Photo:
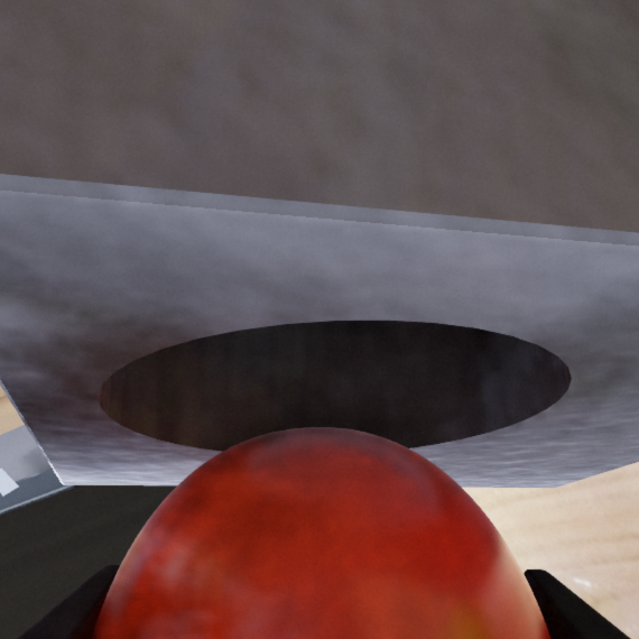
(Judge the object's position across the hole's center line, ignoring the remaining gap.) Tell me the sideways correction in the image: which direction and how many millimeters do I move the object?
Right, 3.0 mm
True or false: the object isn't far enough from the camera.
False
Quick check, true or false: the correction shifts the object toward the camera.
True
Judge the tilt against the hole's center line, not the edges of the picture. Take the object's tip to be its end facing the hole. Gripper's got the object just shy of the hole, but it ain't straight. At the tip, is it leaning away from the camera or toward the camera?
Toward
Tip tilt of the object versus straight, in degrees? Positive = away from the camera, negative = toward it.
-5.5°
